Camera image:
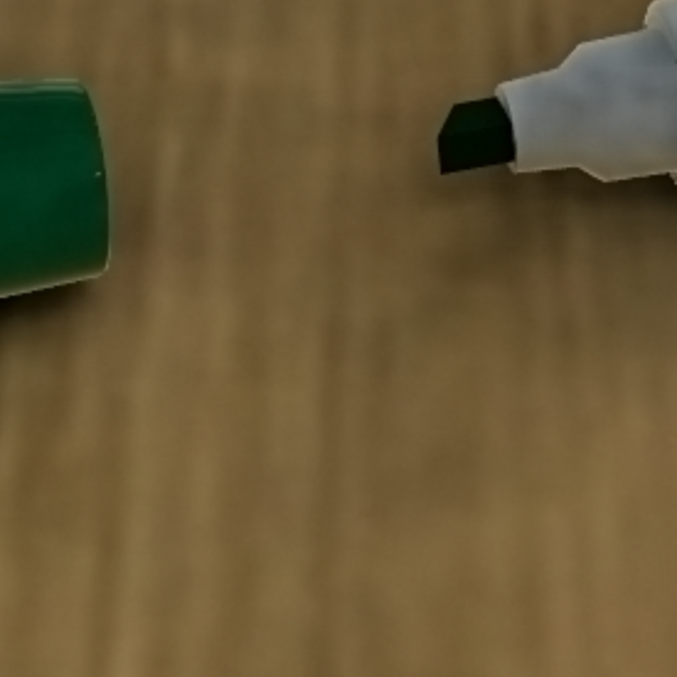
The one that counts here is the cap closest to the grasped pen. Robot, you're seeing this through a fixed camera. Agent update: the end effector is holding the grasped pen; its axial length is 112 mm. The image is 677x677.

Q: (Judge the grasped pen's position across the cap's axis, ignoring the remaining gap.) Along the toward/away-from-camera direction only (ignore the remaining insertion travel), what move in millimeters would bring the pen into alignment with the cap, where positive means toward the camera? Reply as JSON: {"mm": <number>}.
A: {"mm": 2.4}

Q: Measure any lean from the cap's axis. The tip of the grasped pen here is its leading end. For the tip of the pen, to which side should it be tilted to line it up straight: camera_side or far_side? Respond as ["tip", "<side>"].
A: ["tip", "camera_side"]

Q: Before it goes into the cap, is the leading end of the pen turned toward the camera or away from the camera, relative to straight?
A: away

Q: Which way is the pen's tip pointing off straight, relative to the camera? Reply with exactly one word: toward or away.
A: away

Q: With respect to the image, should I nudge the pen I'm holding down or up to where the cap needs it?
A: up

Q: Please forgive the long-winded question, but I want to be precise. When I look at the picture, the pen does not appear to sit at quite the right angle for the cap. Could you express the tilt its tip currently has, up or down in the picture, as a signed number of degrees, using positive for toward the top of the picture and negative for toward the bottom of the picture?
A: -3°

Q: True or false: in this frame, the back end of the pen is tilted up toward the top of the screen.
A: True
